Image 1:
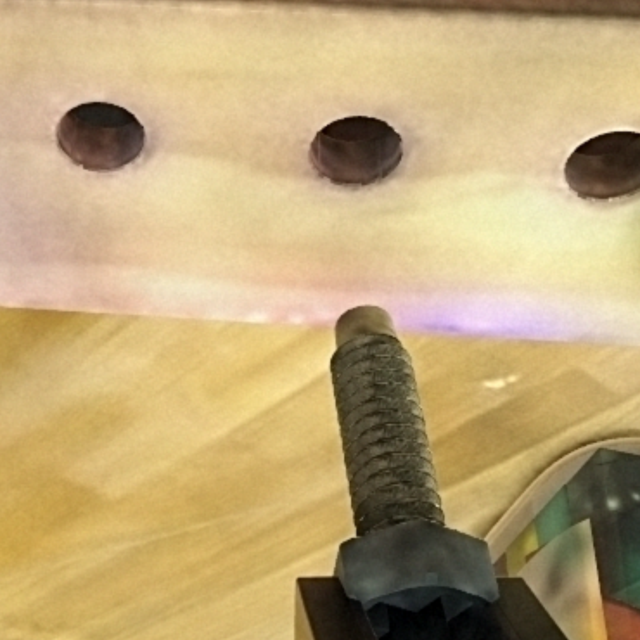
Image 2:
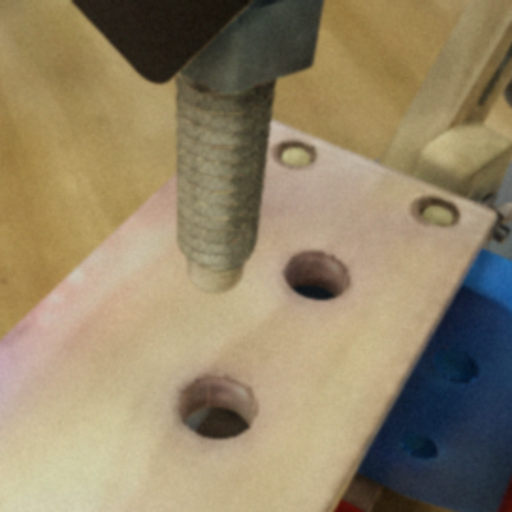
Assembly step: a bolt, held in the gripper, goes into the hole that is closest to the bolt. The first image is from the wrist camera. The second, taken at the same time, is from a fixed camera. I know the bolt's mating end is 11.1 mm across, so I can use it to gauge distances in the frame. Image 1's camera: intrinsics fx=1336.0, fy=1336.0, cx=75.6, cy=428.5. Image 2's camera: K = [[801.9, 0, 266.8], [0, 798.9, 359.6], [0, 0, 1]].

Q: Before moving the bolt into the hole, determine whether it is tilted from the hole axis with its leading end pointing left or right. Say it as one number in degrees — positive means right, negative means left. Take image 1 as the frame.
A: -6
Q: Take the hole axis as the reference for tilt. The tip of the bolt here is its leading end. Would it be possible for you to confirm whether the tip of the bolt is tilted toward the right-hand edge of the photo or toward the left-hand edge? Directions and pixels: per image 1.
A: It is tilted toward the left-hand edge.
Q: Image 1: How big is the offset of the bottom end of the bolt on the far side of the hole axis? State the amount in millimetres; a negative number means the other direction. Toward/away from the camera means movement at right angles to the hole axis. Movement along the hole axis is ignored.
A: +2
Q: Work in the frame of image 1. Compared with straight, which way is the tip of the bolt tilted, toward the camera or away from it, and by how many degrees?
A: Away from the camera, 2°
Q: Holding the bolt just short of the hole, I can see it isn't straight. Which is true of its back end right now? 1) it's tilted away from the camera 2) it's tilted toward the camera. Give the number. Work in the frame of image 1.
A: 2
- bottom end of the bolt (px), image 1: (362, 323)
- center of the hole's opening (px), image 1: (355, 152)
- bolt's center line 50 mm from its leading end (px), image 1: (415, 620)
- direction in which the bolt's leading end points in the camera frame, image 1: [0.01, -0.78, 0.63]
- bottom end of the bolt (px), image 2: (215, 273)
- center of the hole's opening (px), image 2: (218, 405)
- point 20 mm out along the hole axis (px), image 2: (223, 336)
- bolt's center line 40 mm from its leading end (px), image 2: (228, 45)
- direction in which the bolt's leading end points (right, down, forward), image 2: [-0.09, 0.53, 0.84]
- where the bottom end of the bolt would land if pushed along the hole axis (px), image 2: (207, 403)
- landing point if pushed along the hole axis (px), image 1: (357, 161)
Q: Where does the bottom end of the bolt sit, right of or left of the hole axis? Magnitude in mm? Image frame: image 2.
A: left, 2 mm
